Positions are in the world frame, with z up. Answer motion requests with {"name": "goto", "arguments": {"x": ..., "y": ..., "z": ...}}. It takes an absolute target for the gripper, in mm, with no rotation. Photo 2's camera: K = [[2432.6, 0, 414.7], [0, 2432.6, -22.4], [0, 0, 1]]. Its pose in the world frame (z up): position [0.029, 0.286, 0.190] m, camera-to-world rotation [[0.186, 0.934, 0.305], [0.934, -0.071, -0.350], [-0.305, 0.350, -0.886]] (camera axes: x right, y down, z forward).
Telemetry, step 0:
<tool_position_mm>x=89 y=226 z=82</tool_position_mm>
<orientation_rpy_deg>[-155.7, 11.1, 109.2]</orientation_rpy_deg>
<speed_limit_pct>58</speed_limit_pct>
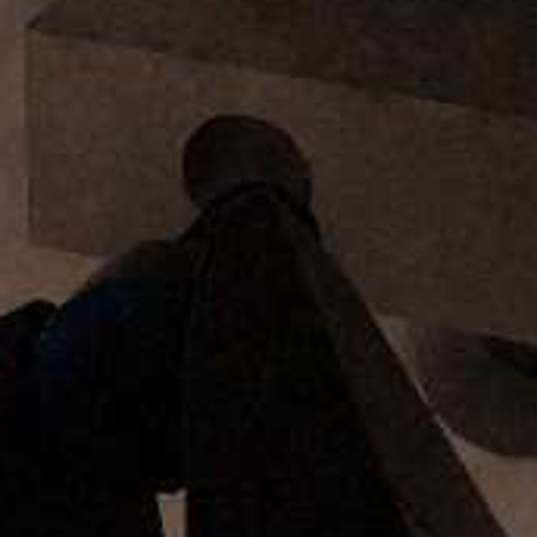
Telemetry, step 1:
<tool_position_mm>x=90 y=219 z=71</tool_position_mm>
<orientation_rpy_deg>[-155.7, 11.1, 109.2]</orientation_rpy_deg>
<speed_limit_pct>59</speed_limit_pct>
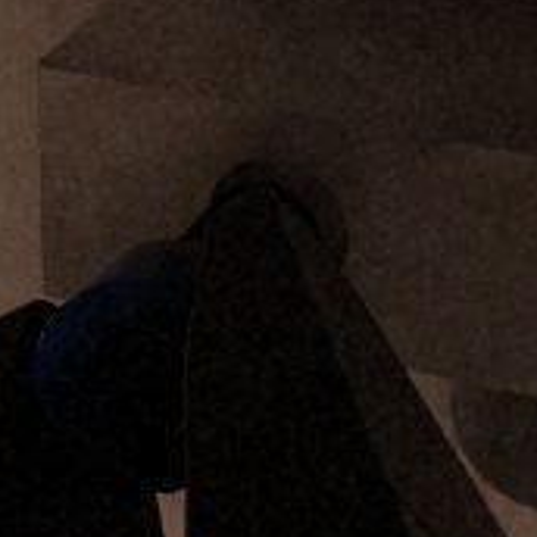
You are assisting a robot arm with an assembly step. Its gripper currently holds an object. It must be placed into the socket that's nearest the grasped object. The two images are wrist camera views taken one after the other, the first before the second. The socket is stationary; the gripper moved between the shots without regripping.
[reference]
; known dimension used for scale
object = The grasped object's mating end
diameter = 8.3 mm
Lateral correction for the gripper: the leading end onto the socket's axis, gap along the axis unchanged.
{"name": "goto", "arguments": {"x": 90, "y": 220, "z": 71}}
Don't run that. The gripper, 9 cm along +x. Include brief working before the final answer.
Now at x=90 y=219 z=71
Move by x=90 y=0 z=0
x: 90 + 90 = 180
y: 219 + 0 = 219
z: 71 + 0 = 71
Final answer: {"name": "goto", "arguments": {"x": 180, "y": 219, "z": 71}}
